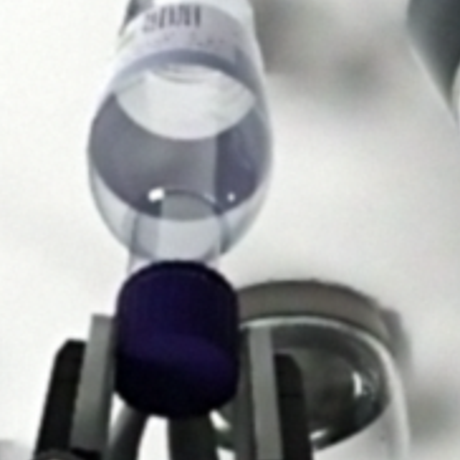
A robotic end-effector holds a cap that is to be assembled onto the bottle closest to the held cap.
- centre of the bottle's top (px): (176,234)
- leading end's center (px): (177,304)
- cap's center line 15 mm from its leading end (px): (175,348)
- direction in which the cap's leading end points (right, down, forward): [0.02, -0.45, 0.89]
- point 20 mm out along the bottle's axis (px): (173,281)
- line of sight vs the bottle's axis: 39°
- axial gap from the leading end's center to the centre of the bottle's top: 0.034 m
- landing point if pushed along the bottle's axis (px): (181,218)
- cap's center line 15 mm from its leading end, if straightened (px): (175,349)

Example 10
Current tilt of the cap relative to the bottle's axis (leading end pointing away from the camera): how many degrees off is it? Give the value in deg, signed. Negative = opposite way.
1

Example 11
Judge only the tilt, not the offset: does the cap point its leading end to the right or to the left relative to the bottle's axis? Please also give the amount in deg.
1° left

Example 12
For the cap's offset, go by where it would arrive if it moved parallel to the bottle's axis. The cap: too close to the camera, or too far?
Too close

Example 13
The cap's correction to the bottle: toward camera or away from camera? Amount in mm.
Away from camera, 6 mm.
